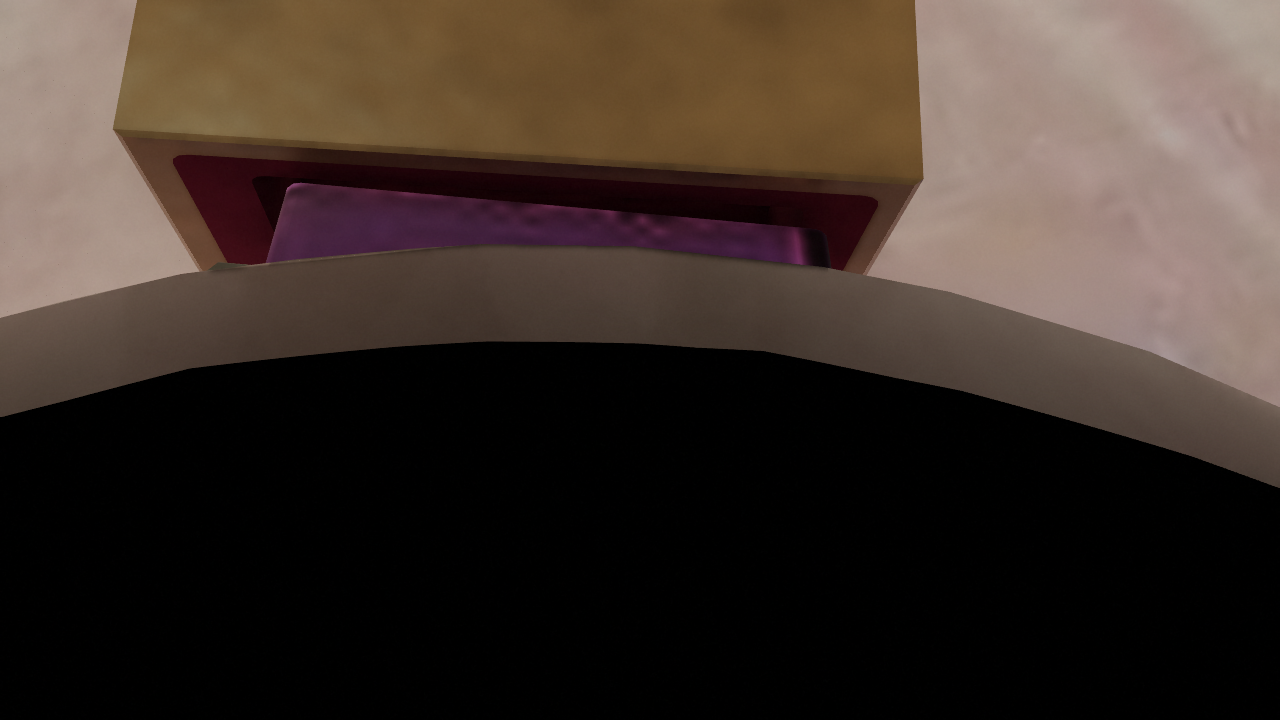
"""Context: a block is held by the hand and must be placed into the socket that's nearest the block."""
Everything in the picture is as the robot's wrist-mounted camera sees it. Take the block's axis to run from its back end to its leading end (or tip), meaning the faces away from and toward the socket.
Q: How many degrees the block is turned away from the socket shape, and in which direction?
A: 2.2° clockwise
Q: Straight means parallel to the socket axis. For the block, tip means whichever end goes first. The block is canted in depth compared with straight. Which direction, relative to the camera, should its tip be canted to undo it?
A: Toward the camera
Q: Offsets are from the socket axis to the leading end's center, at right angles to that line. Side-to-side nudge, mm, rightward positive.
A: -3.0 mm
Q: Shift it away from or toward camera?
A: Away
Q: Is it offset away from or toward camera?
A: Toward
